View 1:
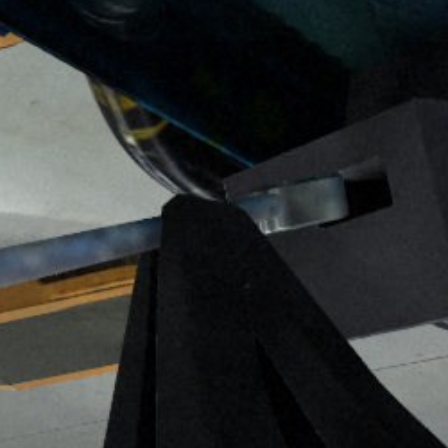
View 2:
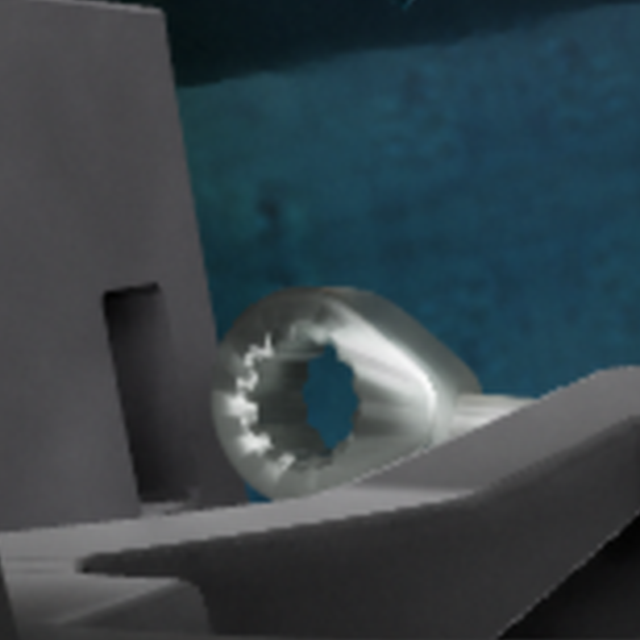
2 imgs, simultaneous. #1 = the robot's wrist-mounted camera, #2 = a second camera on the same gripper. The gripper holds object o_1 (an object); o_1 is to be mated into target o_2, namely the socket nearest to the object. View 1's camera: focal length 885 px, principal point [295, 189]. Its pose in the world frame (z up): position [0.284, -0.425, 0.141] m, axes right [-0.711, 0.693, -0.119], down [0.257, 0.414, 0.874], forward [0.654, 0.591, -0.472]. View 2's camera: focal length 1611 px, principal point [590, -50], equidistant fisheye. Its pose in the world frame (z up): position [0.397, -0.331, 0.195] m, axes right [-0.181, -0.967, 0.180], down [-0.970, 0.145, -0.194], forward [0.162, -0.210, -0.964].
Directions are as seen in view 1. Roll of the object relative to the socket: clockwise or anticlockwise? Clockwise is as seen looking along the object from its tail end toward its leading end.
Clockwise
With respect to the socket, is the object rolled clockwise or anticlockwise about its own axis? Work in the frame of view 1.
Clockwise
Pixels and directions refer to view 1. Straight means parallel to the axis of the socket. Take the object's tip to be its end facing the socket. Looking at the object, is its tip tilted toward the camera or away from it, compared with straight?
away
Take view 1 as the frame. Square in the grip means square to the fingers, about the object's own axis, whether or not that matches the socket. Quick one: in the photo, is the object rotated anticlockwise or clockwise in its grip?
It's rotated clockwise in its grip.
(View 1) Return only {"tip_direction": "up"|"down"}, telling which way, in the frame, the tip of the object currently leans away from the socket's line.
{"tip_direction": "up"}
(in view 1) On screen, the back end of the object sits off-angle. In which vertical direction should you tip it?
Up
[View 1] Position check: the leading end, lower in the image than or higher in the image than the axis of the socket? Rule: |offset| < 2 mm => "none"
none
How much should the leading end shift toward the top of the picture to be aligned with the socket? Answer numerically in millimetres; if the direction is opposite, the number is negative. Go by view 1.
0.4
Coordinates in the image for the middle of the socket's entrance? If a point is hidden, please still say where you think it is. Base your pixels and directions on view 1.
[349, 193]
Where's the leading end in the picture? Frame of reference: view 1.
[320, 196]
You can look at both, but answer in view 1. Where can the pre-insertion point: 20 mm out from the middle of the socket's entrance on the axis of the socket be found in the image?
[278, 196]
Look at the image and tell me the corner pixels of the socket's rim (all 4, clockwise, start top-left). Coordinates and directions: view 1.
[308, 182], [381, 155], [393, 205], [319, 229]
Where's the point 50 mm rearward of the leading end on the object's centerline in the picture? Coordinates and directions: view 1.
[148, 236]
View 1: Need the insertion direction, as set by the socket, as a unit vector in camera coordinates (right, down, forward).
[0.67, -0.03, 0.74]
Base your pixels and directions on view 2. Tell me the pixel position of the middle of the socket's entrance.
[152, 398]
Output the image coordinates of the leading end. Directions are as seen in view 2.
[236, 386]
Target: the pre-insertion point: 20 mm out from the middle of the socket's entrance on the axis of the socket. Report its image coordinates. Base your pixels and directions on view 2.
[368, 371]
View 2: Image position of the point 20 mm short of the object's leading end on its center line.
[456, 410]
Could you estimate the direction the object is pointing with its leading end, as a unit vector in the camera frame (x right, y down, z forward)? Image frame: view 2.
[-0.92, 0.04, 0.40]
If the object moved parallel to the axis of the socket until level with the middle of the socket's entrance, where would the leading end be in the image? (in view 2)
[149, 397]
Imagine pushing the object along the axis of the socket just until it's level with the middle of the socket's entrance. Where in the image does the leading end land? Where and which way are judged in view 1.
[349, 195]
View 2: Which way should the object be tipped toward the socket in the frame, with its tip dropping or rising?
dropping
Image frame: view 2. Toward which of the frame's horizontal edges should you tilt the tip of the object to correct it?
Toward the bottom edge
